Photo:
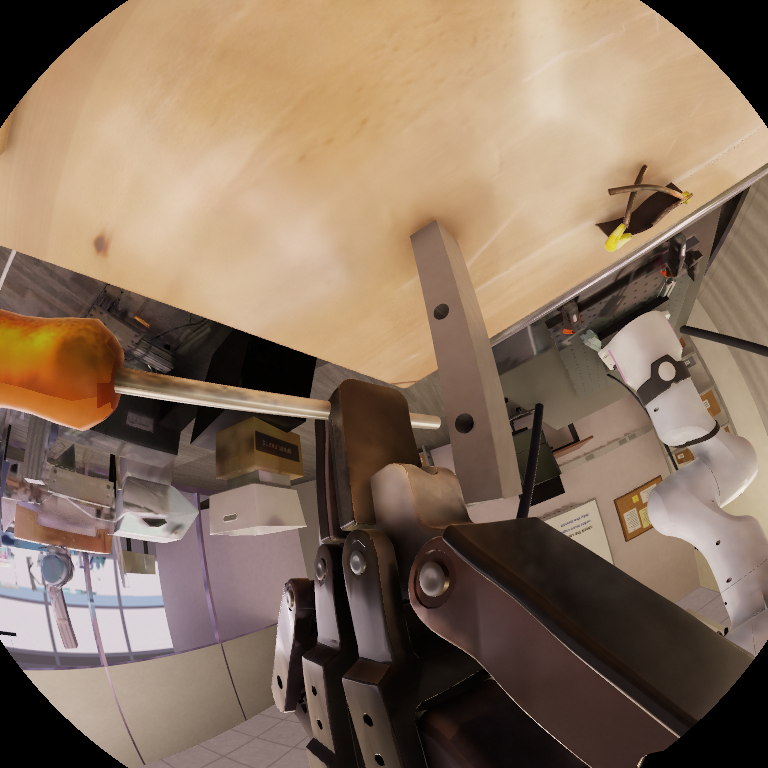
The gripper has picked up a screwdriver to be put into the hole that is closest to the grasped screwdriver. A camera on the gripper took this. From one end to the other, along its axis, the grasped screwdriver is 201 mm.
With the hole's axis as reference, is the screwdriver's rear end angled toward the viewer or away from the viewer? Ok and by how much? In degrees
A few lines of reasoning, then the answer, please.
If it were straight, the screwdriver would be seen about 33° from end-on
It's seen about 45° from end-on
Its rear end leans 45 - 33 = 12° away from the viewer, so its leading end points toward the viewer
Answer: 12 degrees away
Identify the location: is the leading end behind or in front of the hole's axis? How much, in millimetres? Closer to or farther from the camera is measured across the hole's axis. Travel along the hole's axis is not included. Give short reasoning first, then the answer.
Leading end at [436, 422], hole at [464, 423]
Gap along the axis ≈ 22.3 mm
Pushed straight in, it lands at [466, 429]
Its miss has a component of 3.9 px toward the viewer
Scale that way ≈ 2.25 px/mm
Offset = 3.9 / 2.25 = 1.7 mm
Answer: 1.7 mm in front
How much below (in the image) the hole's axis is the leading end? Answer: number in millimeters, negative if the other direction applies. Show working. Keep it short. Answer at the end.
Leading end at [436, 422], hole at [464, 423]
Gap along the axis ≈ 22.3 mm
Pushed straight in, it lands at [466, 429]
Its miss has a component of 5.2 px toward the bottom of the picture
Scale that way ≈ 2.57 px/mm
Offset = 5.2 / 2.57 = 2.0 mm
Answer: 2.0
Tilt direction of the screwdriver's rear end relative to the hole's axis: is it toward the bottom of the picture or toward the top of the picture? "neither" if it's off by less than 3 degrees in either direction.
Down
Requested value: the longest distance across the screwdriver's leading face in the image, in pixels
13
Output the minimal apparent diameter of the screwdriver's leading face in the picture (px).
9
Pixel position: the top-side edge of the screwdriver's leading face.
[438, 416]
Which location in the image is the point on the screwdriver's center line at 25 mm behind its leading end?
[374, 416]
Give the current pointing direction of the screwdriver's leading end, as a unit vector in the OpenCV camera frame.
[0.81, 0.15, 0.57]
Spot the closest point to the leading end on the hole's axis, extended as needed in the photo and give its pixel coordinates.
[434, 415]
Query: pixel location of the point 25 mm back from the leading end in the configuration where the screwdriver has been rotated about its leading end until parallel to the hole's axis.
[387, 411]
